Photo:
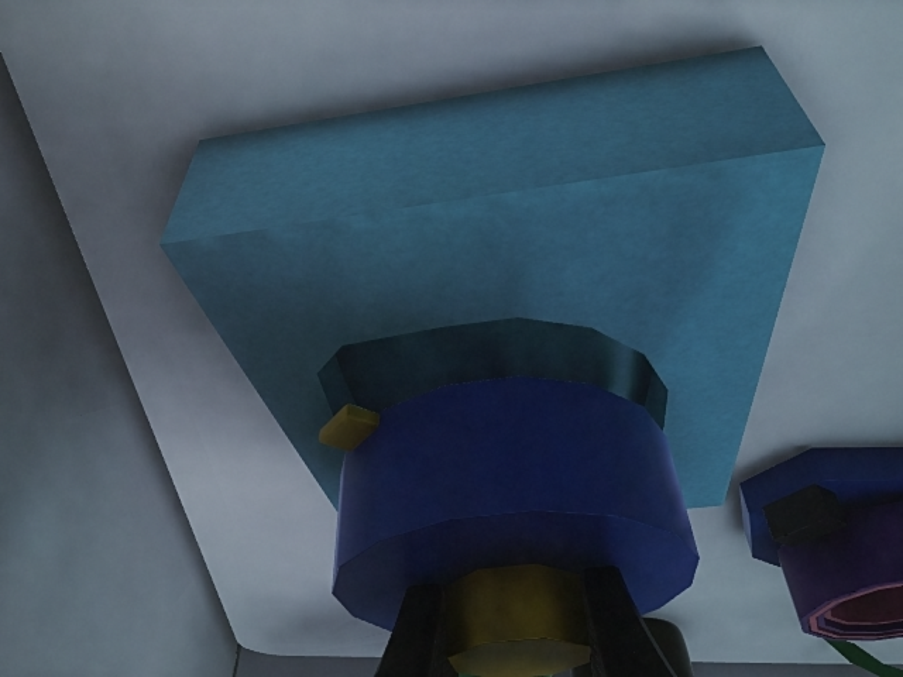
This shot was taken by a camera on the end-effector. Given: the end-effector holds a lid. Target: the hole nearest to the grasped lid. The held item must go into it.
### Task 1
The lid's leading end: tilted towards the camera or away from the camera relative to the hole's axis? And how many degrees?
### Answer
Towards, 1°

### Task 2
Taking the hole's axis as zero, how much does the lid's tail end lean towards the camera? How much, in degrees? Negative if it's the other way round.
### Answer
-1

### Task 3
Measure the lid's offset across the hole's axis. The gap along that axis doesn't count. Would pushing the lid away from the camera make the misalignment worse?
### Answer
Yes

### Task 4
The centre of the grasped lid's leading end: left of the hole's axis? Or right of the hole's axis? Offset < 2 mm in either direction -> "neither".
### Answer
neither

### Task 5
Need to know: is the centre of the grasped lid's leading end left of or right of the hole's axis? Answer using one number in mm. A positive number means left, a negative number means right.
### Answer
0

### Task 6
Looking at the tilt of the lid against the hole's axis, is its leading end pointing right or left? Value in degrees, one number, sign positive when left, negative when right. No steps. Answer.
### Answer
+1

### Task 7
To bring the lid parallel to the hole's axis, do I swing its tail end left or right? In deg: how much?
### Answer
Left, 1°
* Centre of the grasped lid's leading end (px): (503, 470)
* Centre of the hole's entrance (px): (502, 427)
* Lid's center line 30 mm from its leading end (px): (515, 608)
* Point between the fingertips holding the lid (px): (517, 610)
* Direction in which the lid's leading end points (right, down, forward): [-0.03, -0.77, 0.63]
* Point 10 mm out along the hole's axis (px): (505, 466)
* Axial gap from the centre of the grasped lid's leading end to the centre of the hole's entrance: 8 mm
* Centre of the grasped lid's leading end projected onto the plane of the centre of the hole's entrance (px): (500, 439)
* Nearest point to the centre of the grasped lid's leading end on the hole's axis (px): (504, 458)
